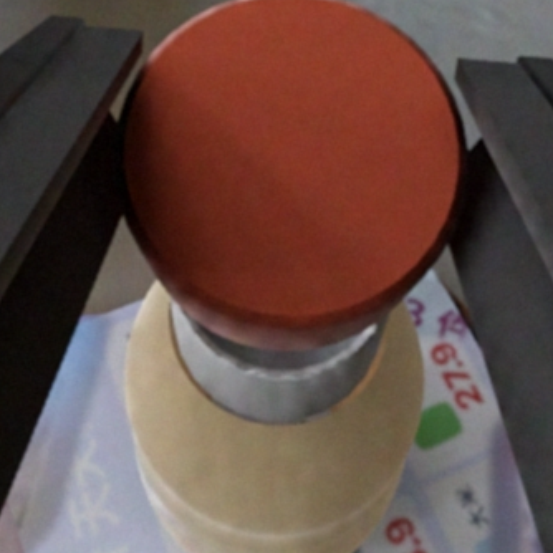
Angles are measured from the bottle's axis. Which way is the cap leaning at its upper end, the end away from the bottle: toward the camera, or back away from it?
Toward the camera

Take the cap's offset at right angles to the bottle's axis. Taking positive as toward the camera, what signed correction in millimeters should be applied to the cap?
-2.1 mm

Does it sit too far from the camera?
No.
